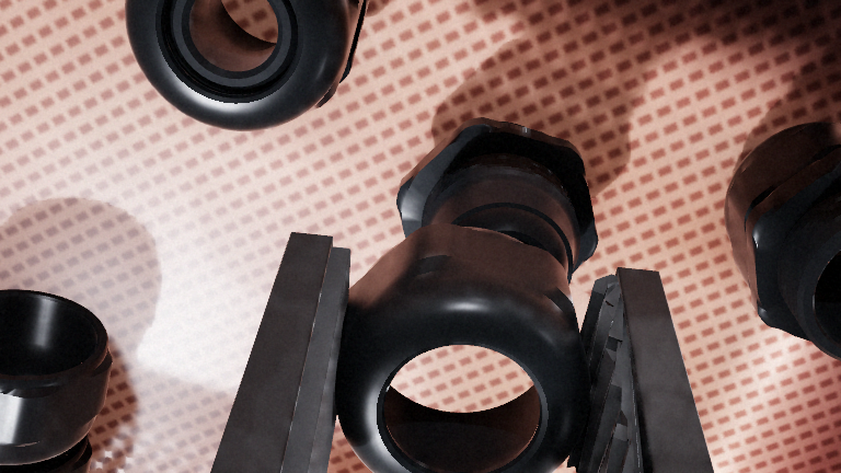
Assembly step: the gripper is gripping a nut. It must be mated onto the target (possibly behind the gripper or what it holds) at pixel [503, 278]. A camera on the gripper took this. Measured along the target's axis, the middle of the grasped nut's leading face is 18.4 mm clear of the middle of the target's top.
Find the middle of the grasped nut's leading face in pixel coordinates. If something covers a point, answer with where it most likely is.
(461, 328)
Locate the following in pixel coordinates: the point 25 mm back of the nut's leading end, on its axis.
(462, 410)
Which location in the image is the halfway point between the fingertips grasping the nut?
(464, 323)
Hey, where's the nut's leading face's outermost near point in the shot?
(455, 224)
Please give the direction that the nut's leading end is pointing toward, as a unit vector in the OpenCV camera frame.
[0.04, -0.39, 0.92]
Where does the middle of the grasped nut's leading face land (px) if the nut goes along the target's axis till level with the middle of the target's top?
(461, 278)
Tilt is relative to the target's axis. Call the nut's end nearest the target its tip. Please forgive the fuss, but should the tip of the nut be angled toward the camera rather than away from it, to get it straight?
Yes
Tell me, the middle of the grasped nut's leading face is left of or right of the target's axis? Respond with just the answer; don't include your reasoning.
left
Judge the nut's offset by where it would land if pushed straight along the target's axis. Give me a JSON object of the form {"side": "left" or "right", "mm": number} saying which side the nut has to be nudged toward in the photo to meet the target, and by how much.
{"side": "right", "mm": 8}
